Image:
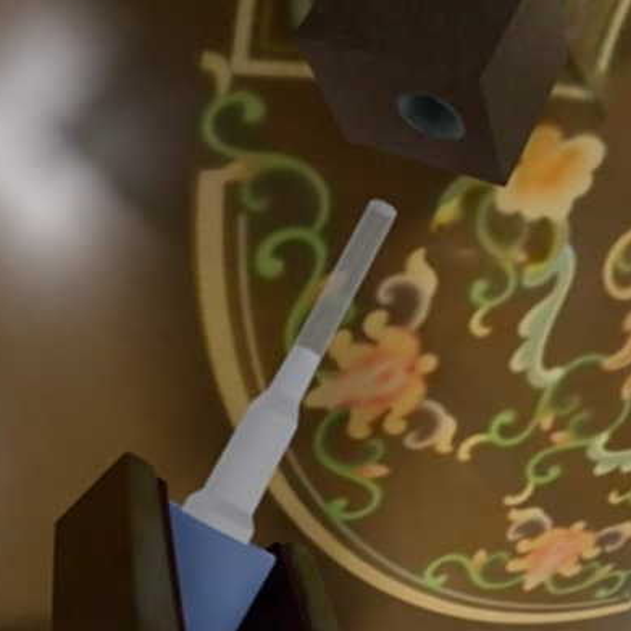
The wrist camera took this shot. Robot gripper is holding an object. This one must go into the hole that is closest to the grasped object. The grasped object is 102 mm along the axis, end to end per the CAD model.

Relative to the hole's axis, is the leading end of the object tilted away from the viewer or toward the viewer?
away
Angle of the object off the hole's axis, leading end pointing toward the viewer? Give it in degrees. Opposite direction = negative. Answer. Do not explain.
-2
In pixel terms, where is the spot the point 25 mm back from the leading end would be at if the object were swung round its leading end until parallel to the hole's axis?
(309, 339)
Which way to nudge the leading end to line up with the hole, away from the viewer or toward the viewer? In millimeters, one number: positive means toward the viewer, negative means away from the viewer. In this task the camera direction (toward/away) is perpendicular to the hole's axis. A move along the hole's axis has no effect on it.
9
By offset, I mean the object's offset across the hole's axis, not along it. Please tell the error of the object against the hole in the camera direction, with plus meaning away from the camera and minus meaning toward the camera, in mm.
+9 mm
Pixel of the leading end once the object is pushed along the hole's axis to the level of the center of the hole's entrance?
(420, 140)
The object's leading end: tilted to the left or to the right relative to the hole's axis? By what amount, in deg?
1° left
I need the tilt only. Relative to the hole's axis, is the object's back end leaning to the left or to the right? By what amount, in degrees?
1° right
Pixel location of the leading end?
(383, 208)
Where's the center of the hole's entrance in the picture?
(429, 116)
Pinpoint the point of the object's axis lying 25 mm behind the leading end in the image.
(313, 340)
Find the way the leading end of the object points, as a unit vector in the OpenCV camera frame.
[0.45, -0.84, 0.31]
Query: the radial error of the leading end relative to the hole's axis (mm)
9
